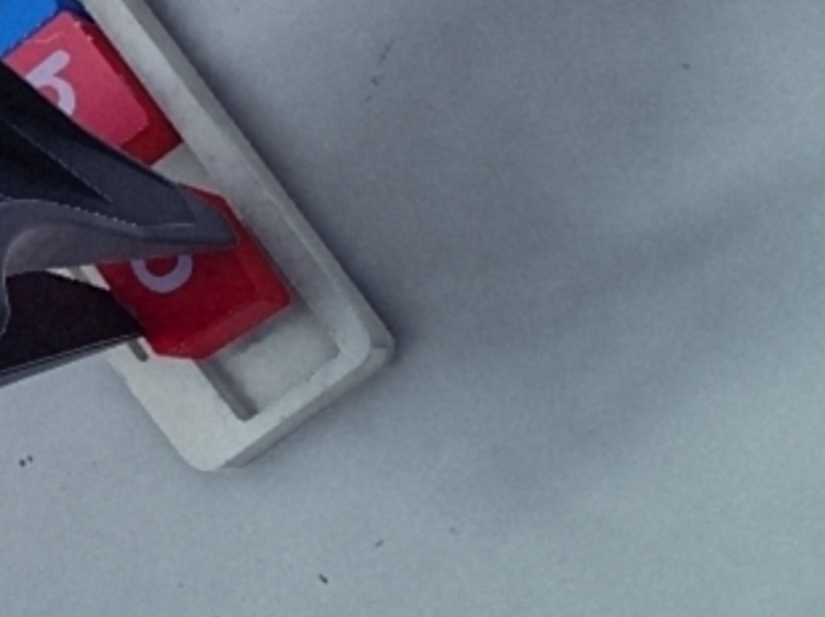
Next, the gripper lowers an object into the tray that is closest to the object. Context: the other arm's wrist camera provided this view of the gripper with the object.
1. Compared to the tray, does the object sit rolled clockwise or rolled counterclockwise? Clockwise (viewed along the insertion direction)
clockwise

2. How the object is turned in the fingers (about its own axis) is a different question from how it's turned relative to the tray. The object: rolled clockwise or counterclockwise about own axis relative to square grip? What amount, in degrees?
clockwise, 11°

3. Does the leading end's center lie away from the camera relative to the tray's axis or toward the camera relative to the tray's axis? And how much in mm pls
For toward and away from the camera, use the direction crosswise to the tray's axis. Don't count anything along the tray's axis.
toward, 1.3 mm

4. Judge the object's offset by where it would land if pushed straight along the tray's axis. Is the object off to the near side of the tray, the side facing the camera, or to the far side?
near
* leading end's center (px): (209, 279)
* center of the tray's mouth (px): (206, 275)
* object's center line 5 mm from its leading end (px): (188, 274)
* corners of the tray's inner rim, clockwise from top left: (66, 197), (169, 118), (344, 351), (242, 425)
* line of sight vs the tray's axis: 46°

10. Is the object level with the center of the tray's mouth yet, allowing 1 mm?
yes
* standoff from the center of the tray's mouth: 0.6 mm
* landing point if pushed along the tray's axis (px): (211, 279)
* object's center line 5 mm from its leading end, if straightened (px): (188, 274)
